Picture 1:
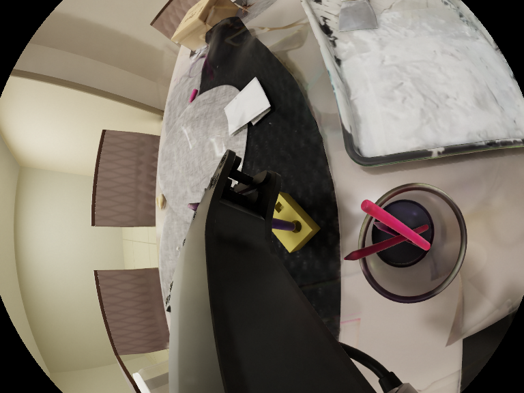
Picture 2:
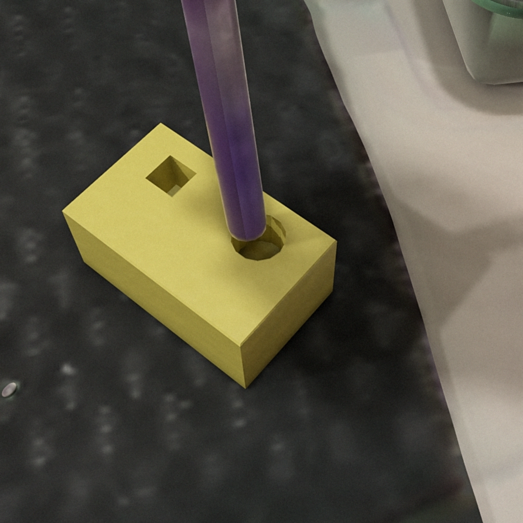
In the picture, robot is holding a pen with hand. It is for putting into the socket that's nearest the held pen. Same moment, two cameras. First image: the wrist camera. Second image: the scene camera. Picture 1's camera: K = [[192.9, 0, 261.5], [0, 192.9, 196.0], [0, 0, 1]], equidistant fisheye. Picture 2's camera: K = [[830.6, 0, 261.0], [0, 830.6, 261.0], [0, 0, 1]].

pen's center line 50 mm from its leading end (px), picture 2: (226, 98)
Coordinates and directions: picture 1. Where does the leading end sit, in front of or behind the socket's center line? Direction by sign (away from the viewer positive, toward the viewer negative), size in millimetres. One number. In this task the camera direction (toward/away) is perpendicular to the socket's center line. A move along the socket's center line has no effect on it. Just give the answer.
3
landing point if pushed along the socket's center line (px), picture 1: (293, 226)
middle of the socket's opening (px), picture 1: (295, 226)
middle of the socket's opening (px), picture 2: (258, 236)
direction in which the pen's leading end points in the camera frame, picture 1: [0.62, 0.21, 0.76]
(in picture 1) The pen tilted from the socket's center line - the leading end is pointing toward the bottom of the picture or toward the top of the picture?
down
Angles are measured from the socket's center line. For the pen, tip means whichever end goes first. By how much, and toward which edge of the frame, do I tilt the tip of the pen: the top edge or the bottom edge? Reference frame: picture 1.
8° toward the top edge
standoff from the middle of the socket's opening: 4 mm
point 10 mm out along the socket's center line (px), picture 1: (292, 227)
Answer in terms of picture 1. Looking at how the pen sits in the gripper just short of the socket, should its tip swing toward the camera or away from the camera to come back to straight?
Its tip should swing 2° away from the camera.
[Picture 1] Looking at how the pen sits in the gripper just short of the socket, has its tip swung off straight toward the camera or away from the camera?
Its tip has swung 2° toward the camera.
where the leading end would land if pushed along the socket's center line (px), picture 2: (248, 237)
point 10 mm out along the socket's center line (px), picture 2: (257, 217)
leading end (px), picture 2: (248, 230)
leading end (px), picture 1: (292, 226)
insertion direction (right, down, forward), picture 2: [0.03, 0.50, 0.86]
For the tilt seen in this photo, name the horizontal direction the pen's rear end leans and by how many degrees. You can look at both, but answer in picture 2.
Left, 3°
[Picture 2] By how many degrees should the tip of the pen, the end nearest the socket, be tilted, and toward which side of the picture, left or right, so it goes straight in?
3° to the left
